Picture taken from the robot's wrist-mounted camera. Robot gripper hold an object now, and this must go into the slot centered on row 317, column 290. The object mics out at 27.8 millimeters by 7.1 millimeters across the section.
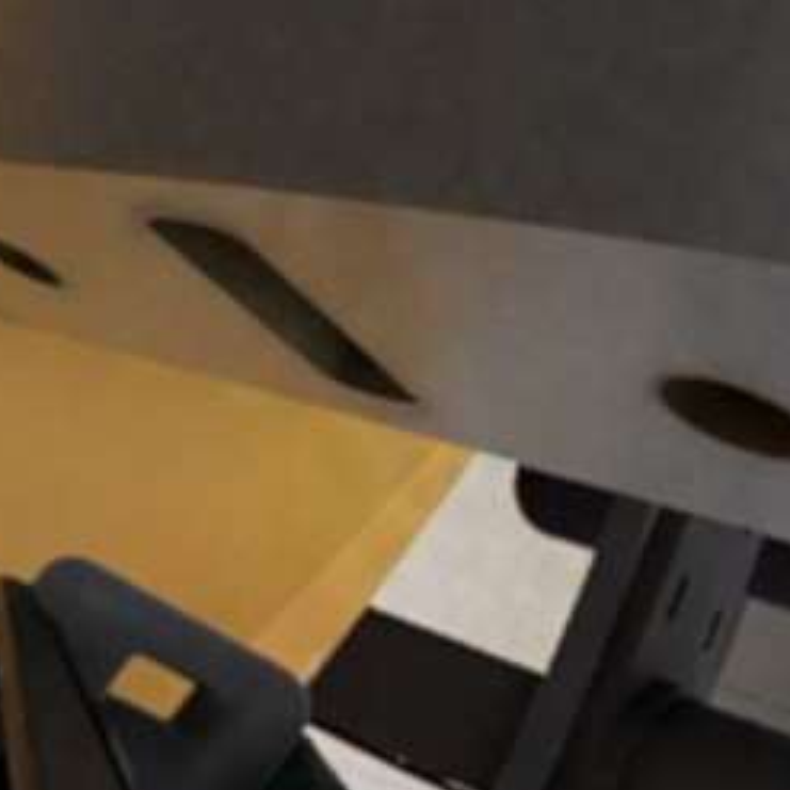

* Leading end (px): (202, 623)
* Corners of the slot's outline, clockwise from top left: (130, 212), (228, 226), (430, 411), (336, 386)
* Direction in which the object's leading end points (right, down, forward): [0.59, -0.80, -0.09]
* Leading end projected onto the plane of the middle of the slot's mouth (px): (367, 286)

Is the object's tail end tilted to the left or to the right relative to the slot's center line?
Left

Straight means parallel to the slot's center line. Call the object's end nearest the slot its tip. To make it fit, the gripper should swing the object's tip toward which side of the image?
Left

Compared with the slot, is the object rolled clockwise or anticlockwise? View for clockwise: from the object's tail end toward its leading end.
Anticlockwise

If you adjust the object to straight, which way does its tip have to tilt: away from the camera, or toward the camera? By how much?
Away from the camera, 14 degrees

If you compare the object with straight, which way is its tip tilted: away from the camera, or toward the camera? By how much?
Toward the camera, 14 degrees

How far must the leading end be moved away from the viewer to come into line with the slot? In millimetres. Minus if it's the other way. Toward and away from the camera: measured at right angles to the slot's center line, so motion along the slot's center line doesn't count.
+18
